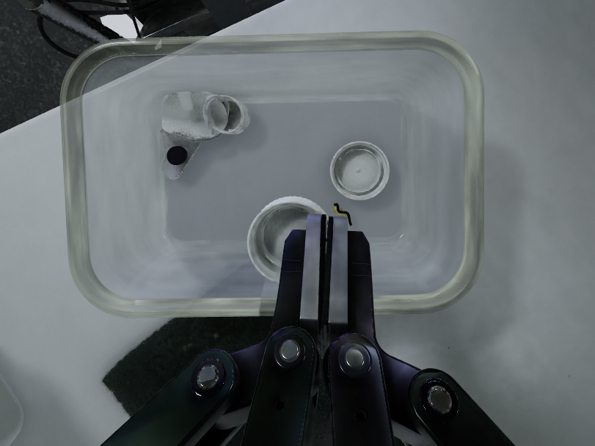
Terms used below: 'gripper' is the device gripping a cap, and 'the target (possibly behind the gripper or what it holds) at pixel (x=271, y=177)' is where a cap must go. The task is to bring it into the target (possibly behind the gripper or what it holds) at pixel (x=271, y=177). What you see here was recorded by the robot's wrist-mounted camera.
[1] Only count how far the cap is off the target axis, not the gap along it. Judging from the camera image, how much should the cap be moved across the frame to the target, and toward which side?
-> 9.0 mm toward the left
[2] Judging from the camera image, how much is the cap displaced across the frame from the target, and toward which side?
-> 9.0 mm toward the right
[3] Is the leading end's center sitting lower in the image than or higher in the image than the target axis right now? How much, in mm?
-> lower, 22.1 mm
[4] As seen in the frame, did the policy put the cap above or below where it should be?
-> Below
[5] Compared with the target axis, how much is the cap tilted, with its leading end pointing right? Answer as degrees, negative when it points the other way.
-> 1
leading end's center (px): [293, 235]
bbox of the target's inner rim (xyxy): [64, 36, 476, 311]
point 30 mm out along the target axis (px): [260, 184]
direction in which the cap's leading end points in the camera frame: [0.03, -0.12, 0.99]
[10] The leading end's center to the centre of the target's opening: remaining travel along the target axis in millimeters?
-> Hard to tell when looking along the axis: roughly 0 to 9 mm. A look from the side would help.
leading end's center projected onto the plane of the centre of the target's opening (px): [293, 231]
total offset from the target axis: 23.9 mm
